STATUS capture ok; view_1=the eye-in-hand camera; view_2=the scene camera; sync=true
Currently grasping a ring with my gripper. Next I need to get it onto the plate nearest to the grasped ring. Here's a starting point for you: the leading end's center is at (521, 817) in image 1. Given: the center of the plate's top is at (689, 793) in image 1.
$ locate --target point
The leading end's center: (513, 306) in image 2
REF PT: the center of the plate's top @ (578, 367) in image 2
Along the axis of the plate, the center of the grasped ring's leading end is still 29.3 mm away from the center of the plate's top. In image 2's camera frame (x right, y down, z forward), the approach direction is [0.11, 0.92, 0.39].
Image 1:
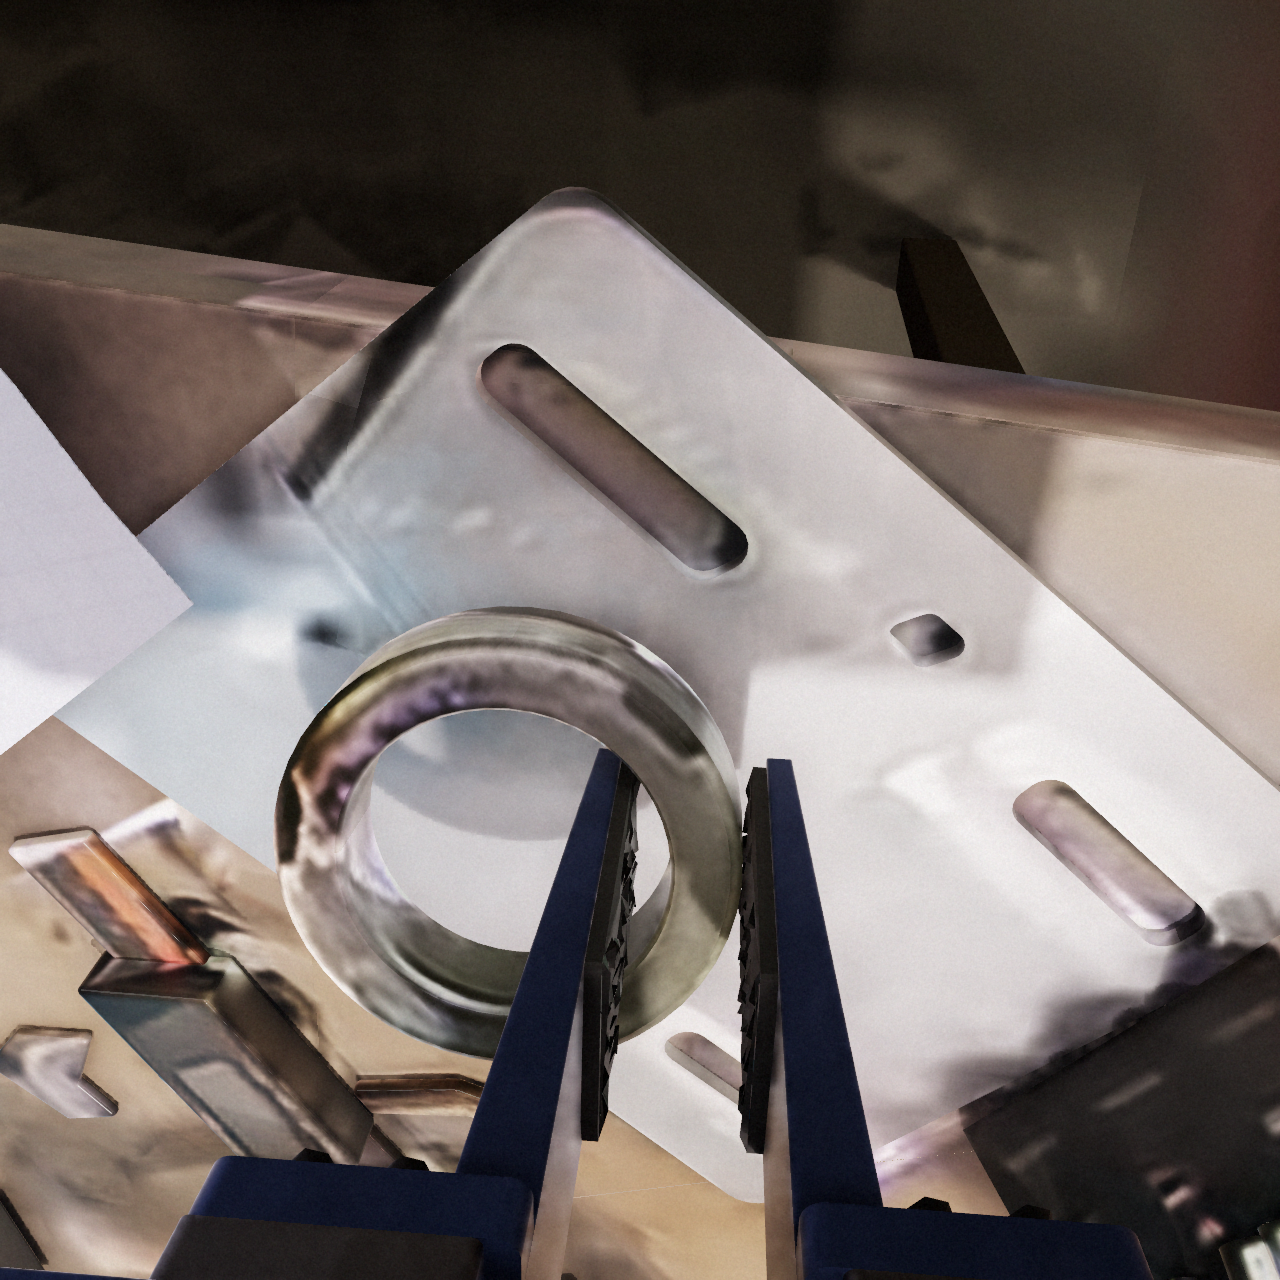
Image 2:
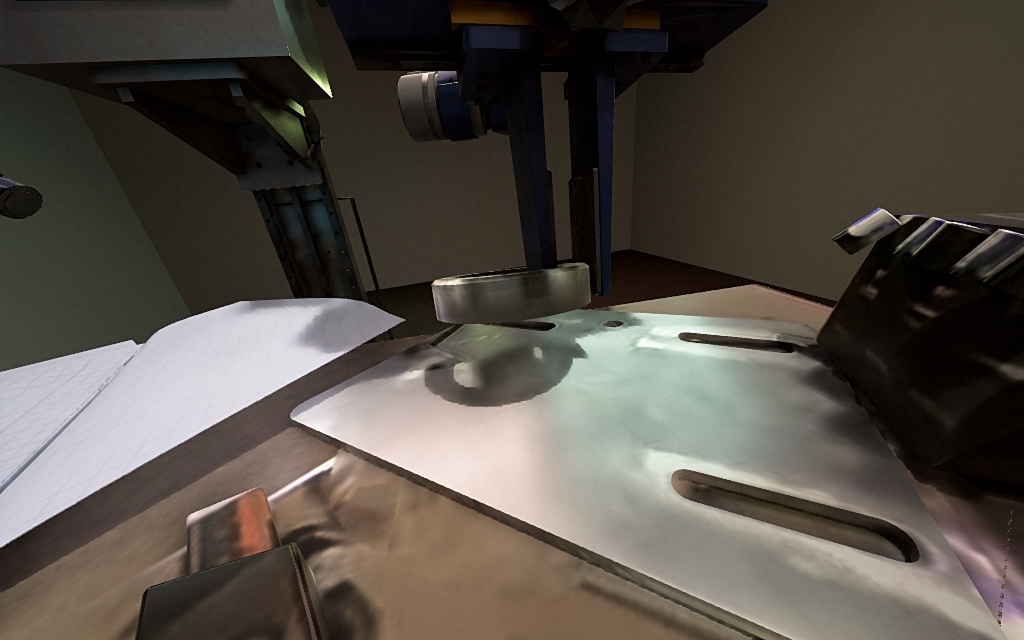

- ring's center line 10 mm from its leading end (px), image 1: (510, 848)
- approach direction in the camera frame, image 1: [0.12, -0.49, 0.86]
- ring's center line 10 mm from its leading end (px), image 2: (510, 284)
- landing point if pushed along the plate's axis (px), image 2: (519, 362)
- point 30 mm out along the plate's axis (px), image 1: (673, 907)

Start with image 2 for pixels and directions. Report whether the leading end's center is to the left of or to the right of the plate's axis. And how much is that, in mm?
left, 27 mm

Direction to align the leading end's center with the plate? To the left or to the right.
right

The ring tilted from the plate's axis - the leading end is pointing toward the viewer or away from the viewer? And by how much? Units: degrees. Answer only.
toward, 11.6 degrees
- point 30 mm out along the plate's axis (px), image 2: (577, 305)

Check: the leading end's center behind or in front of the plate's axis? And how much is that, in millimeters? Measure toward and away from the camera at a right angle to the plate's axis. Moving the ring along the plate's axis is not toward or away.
behind, 7 mm

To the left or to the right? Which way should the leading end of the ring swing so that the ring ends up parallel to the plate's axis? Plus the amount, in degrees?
left, 1.3 degrees

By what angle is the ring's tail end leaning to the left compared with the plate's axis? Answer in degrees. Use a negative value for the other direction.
+1.3
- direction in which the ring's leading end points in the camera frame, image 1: [0.07, -0.31, 0.95]
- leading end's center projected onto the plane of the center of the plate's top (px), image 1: (555, 714)

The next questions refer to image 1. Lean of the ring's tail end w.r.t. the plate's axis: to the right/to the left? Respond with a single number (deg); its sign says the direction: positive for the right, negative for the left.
+0.2
